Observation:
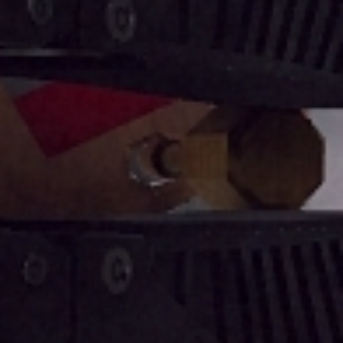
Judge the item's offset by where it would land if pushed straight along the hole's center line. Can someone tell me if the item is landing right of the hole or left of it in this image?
It's landing left of it.
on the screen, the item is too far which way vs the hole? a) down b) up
b
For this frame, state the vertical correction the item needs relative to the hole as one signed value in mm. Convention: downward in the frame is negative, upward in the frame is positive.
-1.1 mm
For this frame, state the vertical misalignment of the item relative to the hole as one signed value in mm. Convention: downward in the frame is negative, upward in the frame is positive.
+1.1 mm
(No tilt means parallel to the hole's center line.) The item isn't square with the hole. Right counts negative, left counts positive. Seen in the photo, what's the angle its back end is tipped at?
-26°
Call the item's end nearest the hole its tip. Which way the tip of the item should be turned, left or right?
It should be turned to the right.
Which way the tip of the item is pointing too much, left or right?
It points too much to the left.
